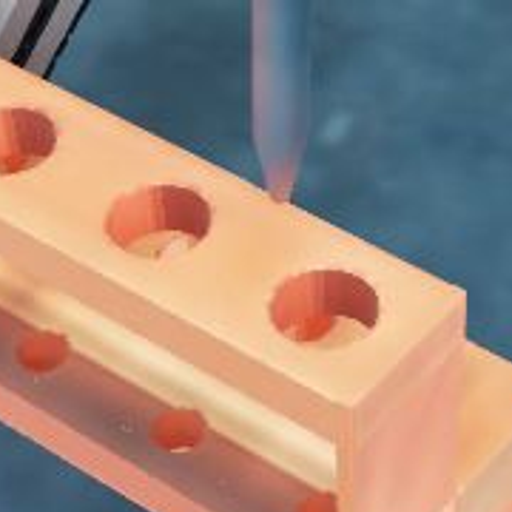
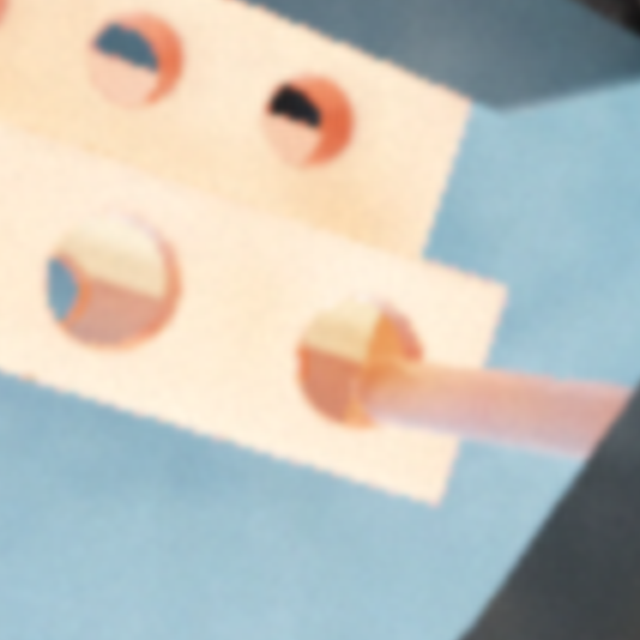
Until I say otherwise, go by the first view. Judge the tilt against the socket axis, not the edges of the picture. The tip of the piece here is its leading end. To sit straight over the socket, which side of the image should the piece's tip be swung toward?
Right
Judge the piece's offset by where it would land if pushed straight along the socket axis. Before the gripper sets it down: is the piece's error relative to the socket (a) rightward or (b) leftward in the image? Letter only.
b
